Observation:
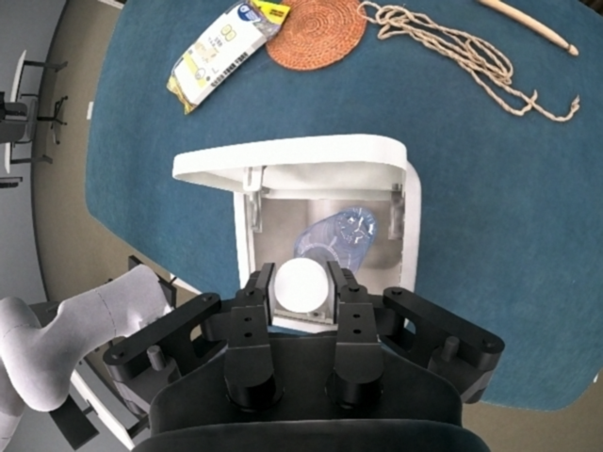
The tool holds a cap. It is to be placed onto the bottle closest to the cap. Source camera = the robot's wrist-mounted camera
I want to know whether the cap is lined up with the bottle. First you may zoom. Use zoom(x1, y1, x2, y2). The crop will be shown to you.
zoom(260, 230, 360, 330)
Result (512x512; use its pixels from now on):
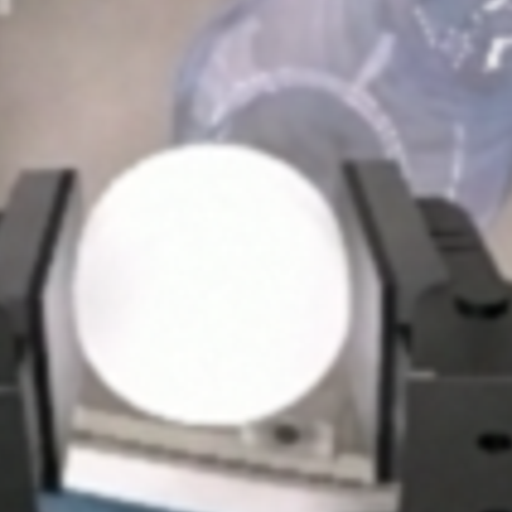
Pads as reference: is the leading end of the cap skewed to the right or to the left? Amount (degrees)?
0°
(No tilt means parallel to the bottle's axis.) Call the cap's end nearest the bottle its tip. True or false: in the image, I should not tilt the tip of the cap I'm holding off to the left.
True
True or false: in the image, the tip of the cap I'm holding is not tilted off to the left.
False
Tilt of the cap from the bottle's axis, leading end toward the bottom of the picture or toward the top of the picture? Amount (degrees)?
Up, 1°
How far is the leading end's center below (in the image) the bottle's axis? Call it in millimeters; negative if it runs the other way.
0.5
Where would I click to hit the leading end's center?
(211, 269)
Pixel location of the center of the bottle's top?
(300, 173)
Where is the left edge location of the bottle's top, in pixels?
(198, 160)
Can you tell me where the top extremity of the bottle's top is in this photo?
(302, 66)
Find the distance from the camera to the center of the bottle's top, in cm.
18.8 cm
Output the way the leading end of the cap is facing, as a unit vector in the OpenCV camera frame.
[-0.01, -0.21, 0.98]
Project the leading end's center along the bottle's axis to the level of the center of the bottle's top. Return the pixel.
(304, 177)
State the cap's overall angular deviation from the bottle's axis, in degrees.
22°
